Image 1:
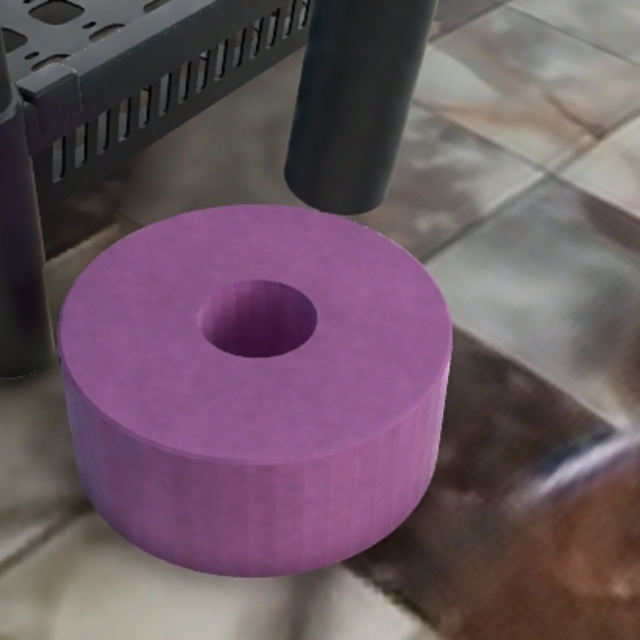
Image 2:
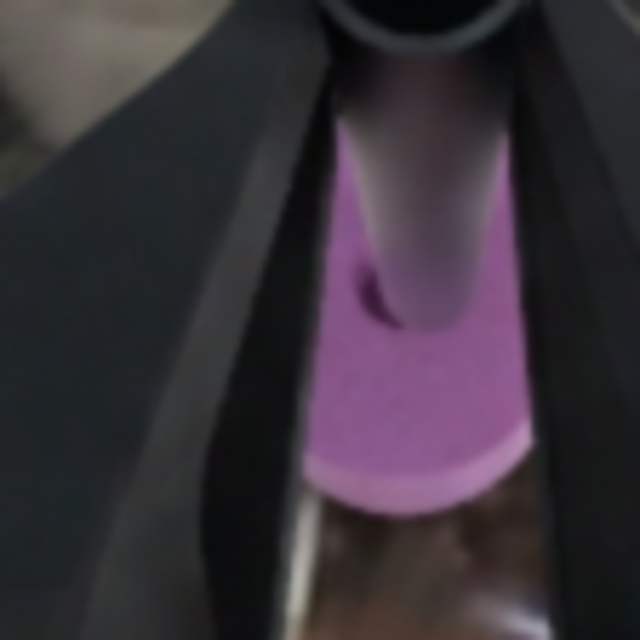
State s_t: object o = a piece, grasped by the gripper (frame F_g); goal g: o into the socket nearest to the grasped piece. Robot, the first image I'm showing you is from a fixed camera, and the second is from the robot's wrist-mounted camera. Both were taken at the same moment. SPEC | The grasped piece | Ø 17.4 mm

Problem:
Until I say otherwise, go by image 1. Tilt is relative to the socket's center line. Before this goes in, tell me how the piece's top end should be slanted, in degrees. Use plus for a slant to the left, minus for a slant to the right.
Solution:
+8°
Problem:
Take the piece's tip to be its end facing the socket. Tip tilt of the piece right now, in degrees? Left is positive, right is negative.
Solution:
+8°
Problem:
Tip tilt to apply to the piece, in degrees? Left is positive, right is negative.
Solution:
-8°
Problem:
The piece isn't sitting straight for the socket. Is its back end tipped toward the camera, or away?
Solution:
Toward
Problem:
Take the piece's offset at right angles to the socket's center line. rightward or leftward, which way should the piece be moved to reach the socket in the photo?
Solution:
leftward
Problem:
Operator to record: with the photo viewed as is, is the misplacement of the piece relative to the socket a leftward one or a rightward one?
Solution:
Rightward
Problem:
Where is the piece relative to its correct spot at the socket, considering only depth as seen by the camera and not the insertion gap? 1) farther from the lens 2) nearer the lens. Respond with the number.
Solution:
2
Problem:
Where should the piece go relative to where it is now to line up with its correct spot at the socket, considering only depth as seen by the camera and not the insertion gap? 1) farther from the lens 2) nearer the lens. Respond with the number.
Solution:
1
